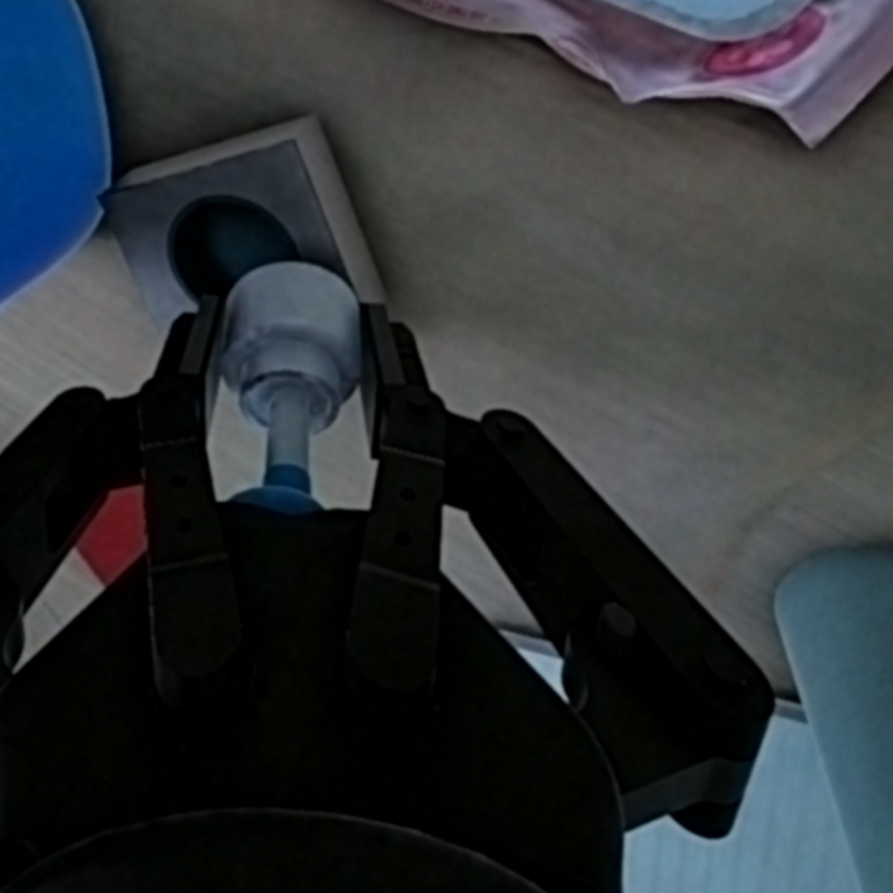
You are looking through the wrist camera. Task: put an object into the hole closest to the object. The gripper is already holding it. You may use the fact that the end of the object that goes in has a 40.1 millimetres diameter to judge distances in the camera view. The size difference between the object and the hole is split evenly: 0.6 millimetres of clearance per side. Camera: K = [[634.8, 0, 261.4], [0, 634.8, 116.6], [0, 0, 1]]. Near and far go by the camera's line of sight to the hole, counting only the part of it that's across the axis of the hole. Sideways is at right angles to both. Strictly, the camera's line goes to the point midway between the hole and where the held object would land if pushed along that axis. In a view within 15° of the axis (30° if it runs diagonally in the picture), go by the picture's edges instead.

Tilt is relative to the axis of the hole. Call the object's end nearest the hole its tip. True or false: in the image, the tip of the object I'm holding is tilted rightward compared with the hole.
False

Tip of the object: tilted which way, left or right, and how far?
18° to the left

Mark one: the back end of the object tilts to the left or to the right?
right

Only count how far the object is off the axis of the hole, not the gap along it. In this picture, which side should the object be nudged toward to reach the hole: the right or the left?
It should be nudged toward the left.

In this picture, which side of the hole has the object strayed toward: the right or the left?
It has strayed toward the right.
